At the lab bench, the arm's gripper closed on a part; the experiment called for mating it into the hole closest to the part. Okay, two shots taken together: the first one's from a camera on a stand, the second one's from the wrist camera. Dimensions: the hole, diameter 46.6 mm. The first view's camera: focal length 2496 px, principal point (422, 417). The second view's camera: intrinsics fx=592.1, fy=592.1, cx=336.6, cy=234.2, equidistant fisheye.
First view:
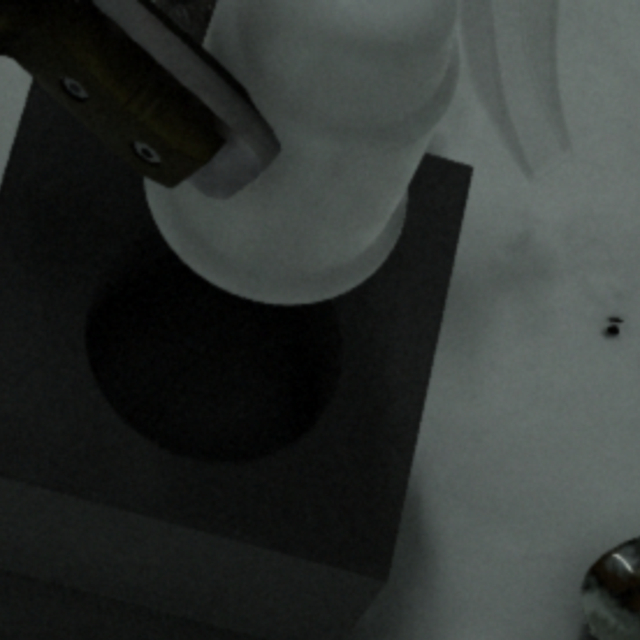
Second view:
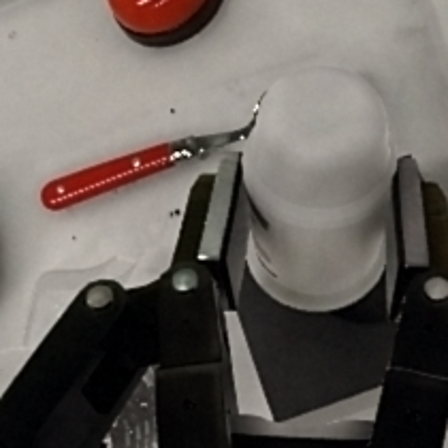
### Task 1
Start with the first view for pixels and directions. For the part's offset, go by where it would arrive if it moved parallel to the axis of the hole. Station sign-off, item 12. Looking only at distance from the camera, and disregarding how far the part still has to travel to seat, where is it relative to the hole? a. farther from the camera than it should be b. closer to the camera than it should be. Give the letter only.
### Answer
a
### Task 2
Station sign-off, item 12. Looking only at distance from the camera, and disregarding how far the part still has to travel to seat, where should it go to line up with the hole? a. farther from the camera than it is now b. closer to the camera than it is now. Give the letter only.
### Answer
b
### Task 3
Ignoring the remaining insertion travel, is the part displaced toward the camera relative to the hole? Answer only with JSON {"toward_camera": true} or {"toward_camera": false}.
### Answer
{"toward_camera": false}
